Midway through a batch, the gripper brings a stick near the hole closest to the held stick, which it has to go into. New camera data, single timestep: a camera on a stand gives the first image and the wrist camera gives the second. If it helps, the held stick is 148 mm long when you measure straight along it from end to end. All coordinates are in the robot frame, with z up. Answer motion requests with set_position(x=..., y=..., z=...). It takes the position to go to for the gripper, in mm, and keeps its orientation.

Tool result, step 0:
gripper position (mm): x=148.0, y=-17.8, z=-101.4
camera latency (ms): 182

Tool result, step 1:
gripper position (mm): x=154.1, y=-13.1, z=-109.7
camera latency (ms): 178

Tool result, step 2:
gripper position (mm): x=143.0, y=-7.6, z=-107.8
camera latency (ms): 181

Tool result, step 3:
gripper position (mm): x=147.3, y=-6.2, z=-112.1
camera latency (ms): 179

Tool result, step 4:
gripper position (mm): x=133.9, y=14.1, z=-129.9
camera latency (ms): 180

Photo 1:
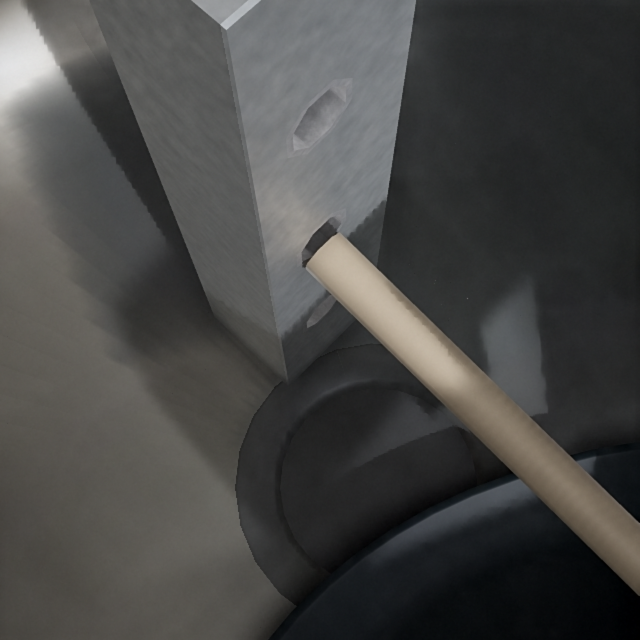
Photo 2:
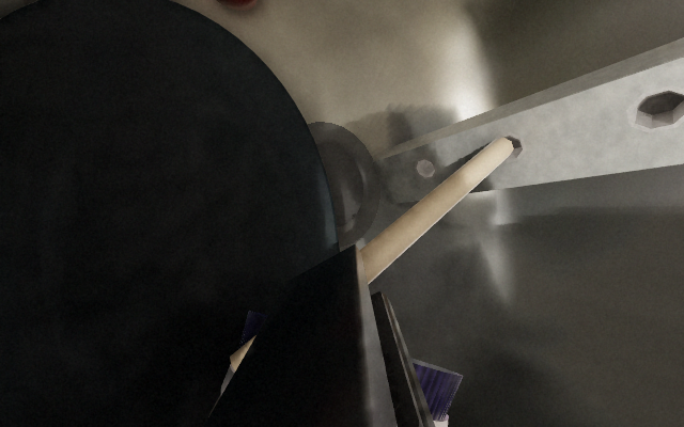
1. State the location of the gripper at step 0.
x=148.0, y=-17.8, z=-101.4
